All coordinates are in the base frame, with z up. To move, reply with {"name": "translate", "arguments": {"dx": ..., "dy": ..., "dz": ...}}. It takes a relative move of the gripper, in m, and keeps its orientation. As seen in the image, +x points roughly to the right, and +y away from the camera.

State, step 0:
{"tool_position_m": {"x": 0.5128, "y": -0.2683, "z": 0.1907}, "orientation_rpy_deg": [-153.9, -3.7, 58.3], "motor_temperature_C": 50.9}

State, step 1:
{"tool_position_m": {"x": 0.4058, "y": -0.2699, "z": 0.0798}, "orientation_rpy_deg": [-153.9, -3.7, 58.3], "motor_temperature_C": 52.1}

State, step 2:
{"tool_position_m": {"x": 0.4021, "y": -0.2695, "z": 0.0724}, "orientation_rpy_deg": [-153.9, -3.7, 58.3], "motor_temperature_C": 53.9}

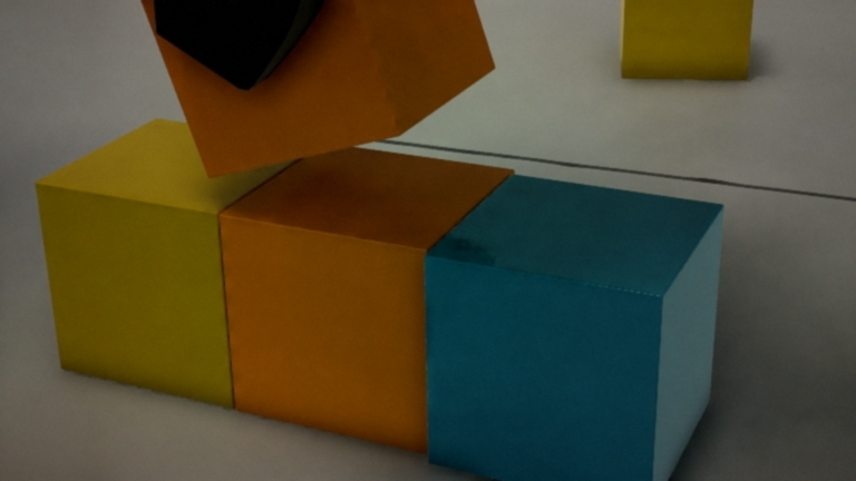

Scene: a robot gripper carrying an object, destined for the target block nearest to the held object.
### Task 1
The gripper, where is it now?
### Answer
{"x": 0.4021, "y": -0.2695, "z": 0.0724}

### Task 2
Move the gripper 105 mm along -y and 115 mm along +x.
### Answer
{"name": "translate", "arguments": {"dx": 0.1150, "dy": -0.1050, "dz": 0.0000}}

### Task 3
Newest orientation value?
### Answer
[-153.9, -3.7, 58.3]

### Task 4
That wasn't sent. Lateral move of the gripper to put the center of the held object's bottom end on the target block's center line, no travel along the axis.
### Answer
{"name": "translate", "arguments": {"dx": 0.0025, "dy": -0.0009, "dz": 0.0000}}
